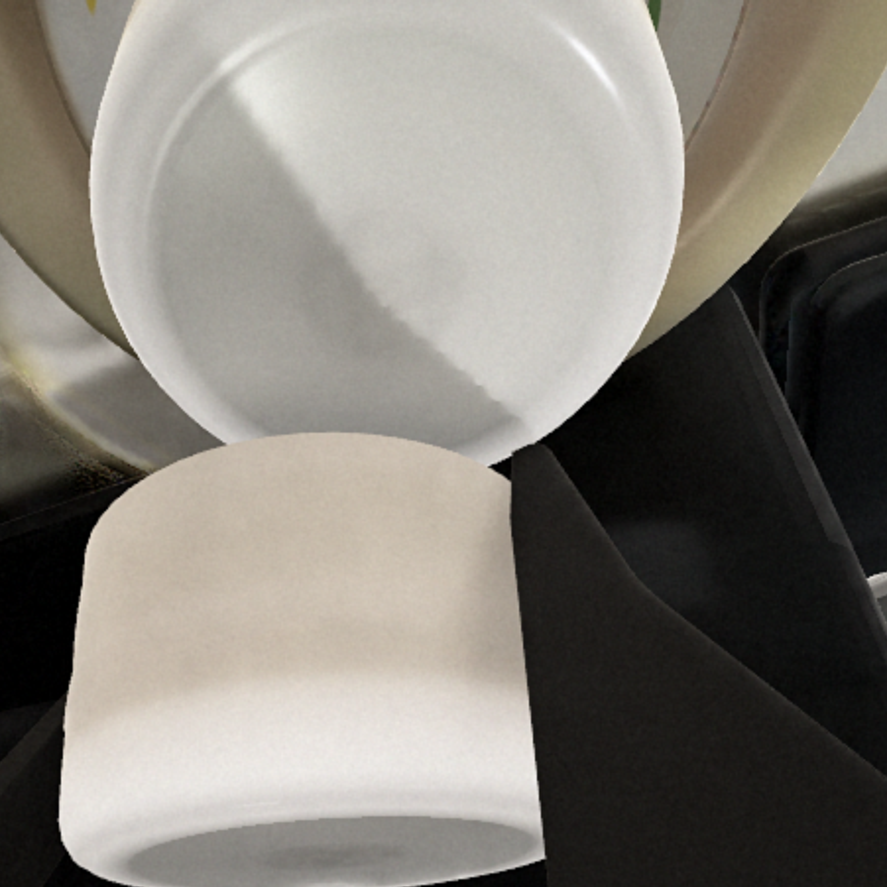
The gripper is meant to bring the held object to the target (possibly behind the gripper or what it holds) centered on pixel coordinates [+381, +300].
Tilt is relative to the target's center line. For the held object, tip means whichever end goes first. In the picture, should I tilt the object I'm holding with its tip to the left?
No
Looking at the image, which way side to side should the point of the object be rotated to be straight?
Right
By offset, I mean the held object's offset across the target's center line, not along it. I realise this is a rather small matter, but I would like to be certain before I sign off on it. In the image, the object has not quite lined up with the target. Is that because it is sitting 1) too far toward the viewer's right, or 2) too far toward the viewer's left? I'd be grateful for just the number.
2
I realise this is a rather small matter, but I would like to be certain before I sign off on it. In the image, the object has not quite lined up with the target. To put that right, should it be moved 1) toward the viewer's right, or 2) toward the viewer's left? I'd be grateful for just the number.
1
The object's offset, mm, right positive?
-5.2 mm
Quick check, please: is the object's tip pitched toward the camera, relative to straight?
Yes
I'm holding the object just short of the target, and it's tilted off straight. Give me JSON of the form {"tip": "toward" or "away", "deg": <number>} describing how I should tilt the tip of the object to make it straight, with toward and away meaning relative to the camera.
{"tip": "away", "deg": 5.7}
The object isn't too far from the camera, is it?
Yes, it is.
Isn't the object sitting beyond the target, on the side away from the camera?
Yes
